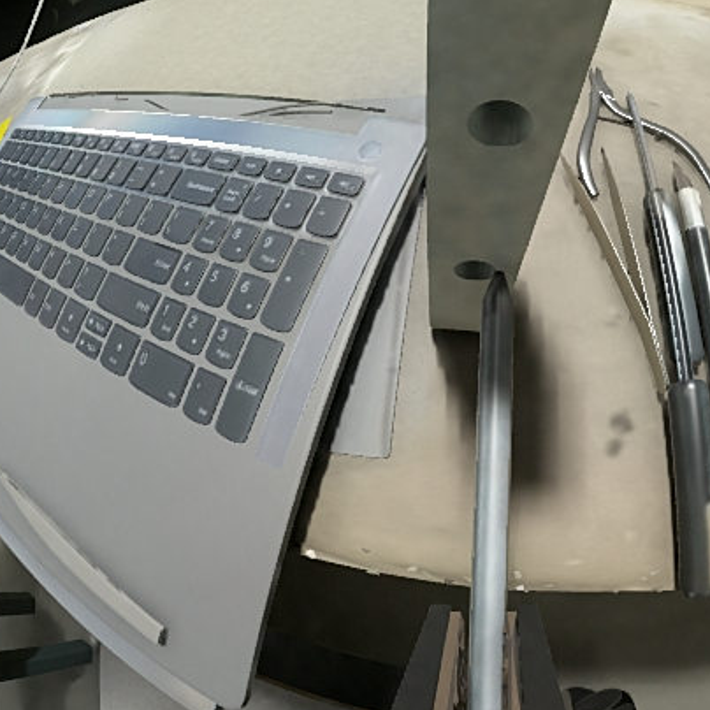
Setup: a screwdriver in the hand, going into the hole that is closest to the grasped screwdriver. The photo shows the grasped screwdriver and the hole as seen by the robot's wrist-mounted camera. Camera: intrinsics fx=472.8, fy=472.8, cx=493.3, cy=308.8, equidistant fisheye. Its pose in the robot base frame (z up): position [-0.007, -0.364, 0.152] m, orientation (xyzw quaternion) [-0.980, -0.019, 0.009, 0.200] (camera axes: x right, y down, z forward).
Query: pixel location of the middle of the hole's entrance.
(474, 271)
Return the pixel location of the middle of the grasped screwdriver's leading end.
(498, 270)
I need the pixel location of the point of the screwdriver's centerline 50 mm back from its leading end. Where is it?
(492, 476)
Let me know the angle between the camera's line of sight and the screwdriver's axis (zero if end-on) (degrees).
62 deg
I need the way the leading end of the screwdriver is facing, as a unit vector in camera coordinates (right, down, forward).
[0.03, -0.92, 0.39]
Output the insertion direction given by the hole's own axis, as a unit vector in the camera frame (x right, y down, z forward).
[0.04, -0.92, 0.39]
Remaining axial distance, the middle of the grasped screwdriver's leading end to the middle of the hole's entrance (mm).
1 mm
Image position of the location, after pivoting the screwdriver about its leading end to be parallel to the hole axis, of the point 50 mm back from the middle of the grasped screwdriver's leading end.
(490, 476)
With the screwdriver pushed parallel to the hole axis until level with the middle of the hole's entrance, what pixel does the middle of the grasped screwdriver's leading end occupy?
(498, 267)
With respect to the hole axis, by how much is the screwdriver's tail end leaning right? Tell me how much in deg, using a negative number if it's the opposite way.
1
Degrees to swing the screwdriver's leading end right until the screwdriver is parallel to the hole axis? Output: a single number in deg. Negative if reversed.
1
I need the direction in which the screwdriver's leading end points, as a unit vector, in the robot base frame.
[-0.01, 1.00, 0.00]
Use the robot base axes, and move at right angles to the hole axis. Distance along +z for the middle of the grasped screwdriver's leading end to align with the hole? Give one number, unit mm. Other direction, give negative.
-2
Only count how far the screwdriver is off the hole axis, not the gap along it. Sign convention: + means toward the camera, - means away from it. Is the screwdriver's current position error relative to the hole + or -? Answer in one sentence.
The error is +.
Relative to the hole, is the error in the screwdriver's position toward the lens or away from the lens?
Toward the lens
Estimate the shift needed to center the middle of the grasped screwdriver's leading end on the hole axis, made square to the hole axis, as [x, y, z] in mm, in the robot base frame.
[-6.1, 0.0, -2.3]
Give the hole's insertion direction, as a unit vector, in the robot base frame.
[0.00, 1.00, 0.00]
